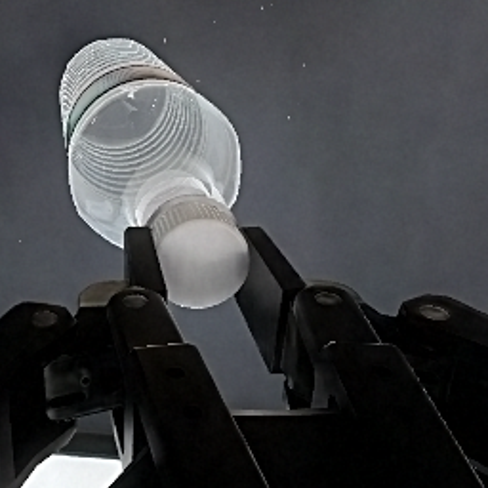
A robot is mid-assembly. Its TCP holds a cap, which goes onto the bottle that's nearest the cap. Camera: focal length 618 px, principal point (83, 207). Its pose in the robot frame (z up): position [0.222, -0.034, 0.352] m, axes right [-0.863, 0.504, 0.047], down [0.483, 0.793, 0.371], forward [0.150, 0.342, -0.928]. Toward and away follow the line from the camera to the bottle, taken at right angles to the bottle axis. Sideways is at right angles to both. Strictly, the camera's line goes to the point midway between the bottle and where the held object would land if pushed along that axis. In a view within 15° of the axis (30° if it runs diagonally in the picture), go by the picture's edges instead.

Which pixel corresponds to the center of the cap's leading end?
(189, 239)
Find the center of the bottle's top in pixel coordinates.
(180, 222)
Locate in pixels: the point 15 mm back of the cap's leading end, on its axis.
(200, 263)
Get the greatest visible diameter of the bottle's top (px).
80 px
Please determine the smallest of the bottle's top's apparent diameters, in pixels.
71 px
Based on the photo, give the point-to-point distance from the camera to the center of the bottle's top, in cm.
17.4 cm
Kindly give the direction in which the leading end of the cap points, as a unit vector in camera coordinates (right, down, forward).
[-0.03, -0.36, 0.93]
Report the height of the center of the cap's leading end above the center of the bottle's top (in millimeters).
2.8 mm
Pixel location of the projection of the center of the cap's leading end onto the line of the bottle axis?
(182, 226)
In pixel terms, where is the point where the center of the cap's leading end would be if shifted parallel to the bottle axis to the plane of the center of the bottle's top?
(187, 235)
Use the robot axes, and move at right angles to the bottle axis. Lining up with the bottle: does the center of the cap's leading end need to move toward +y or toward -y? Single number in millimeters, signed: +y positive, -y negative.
-4.6
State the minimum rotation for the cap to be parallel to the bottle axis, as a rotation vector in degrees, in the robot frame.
[-1, -1, 0]
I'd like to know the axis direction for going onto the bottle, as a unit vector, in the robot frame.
[0.00, 0.00, -1.00]
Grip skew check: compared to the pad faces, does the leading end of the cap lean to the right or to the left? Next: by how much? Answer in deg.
left, 1.0°
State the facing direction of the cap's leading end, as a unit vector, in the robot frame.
[-0.01, 0.02, -1.00]
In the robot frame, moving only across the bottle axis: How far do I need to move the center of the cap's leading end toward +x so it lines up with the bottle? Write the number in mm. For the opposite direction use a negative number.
0.0
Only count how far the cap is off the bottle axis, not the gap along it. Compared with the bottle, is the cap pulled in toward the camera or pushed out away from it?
Pushed out
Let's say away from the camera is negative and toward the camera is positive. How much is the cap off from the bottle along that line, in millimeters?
-4.6 mm
